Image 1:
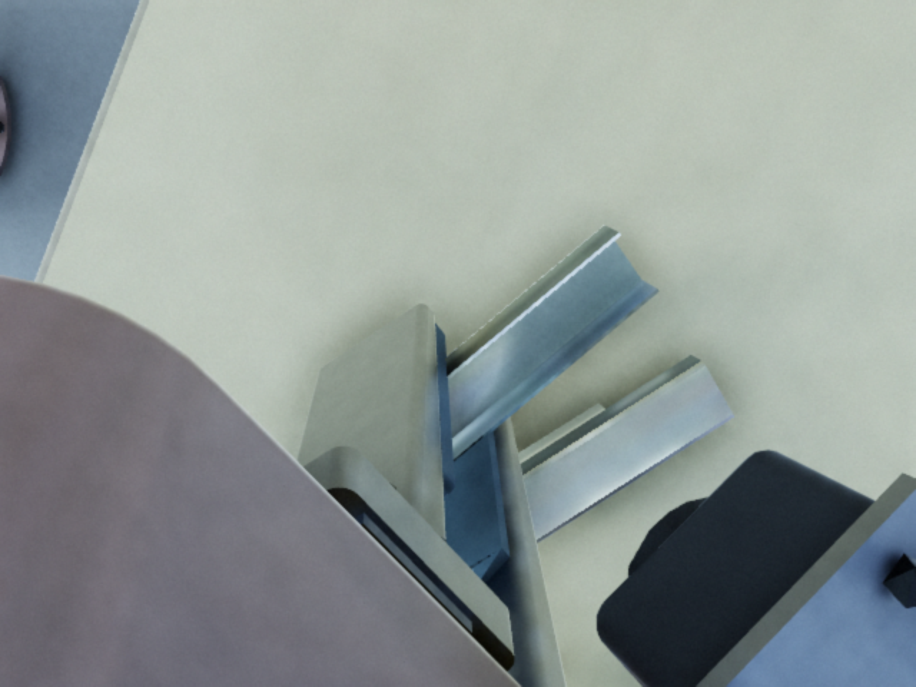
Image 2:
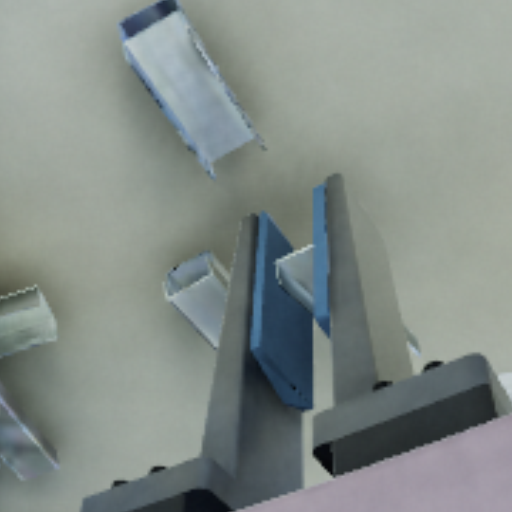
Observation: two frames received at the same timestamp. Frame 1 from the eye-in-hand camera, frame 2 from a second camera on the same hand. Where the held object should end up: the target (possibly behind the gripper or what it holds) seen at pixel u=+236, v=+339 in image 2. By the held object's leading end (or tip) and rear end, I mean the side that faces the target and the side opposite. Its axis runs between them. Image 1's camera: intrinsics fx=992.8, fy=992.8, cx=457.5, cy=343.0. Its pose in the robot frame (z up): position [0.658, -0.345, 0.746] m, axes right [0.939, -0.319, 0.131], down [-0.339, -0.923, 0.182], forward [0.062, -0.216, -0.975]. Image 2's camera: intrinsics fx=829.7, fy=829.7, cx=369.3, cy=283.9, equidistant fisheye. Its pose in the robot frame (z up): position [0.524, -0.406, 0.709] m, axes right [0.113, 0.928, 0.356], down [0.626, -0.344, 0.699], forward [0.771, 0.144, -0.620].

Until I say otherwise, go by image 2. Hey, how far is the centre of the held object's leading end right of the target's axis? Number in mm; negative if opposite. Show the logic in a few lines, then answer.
Leading end at [351, 302], target at [236, 339]
Gap along the axis ≈ 11.5 mm
Pushed straight on, it lands at [335, 268]
Its miss has a component of 118.6 px right
Scale that way ≈ 4.07 px/mm
Offset = 118.6 / 4.07 = 29.1 mm
Answer: 29.1
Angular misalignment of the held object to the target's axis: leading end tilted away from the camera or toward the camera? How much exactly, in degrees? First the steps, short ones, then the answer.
If it were straight, the held object would be seen about 52° from end-on
It's seen about 57° from end-on
Its rear end leans 57 - 52 = 5° away from the camera, so its leading end points toward the camera
Answer: toward, 5 degrees
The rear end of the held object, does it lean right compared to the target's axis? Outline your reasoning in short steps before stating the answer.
Leading end at [351, 302]
10 mm back along its center line: [359, 338]
If it were straight, that would be at [367, 333]
The difference has a component of 8.3 px left
At about 4.42 px/mm, that's 8.3 / 4.42 = 1.9 mm
Its rear end leans asin(1.9 / 10) = 11° that way, so its leading end points right
Answer: no
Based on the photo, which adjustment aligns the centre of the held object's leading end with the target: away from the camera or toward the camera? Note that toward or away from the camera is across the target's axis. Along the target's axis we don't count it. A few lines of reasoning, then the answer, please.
Image 2: leading end at [351, 302], target at [236, 339]
Image 1: leading end at [503, 353], target at [606, 462]
Let g be the gap along the axis, d the offset away from image 2's camera, and s the offset to the right in image 2
s ≈ 29.1 mm
In image 2 it looks 0.5 mm out along the axis: 0.78 g + 0.62 d - 0.06 s = 0.5
In image 1 it looks -0.2 mm across the axis (right is positive): 0.94 d + 0.35 s = -0.2
Solving: g = 11.7 mm, d = -11.0 mm
Answer: away
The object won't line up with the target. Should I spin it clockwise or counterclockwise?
Spin it 7° clockwise.
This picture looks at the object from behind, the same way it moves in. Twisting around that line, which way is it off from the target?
Counterclockwise.
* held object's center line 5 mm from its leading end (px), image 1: [513, 363]
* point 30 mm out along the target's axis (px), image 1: [661, 521]
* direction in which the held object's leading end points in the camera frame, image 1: [-0.28, -0.31, 0.91]
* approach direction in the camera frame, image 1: [-0.13, -0.18, 0.97]
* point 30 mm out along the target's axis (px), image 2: [270, 436]
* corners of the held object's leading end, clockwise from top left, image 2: [273, 261], [326, 238], [416, 335], [372, 353]
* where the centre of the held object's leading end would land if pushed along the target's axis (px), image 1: [491, 340]
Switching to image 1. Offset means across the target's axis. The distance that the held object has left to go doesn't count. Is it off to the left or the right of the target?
left
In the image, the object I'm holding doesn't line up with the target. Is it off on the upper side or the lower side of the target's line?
upper
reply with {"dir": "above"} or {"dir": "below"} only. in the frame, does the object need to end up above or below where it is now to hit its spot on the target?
{"dir": "below"}
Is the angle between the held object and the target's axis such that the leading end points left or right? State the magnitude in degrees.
left, 9 degrees
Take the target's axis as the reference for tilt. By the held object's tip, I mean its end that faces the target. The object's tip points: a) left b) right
a
